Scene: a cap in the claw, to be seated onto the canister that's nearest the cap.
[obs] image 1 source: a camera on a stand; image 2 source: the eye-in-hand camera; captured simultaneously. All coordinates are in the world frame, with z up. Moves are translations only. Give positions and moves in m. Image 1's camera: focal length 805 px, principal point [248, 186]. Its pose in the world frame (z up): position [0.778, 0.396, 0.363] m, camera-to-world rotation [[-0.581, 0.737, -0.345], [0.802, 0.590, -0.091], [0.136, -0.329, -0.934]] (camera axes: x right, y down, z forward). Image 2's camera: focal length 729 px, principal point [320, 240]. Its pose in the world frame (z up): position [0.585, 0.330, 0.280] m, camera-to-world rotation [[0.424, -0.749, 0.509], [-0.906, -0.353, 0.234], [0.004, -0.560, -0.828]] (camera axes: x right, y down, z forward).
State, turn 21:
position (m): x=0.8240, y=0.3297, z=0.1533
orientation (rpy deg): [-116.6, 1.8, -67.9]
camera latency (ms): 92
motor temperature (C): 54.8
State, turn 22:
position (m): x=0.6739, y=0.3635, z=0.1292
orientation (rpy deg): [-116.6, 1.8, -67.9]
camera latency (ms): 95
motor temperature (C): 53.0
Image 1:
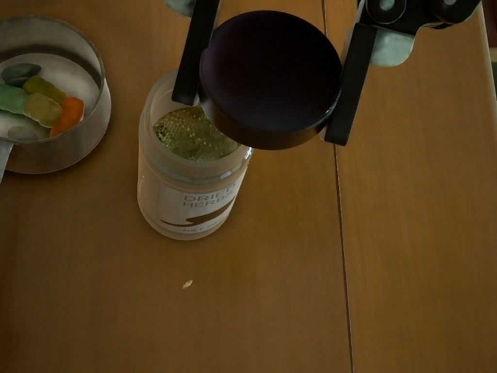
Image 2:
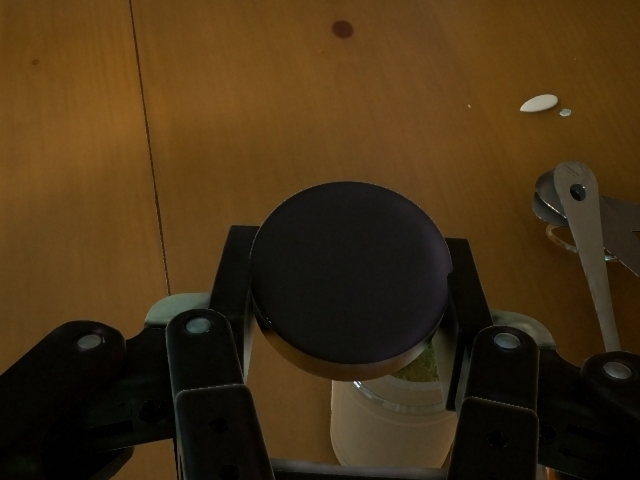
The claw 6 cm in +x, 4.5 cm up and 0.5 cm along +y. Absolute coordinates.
x=0.7339, y=0.3685, z=0.1742
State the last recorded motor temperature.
53.0 C
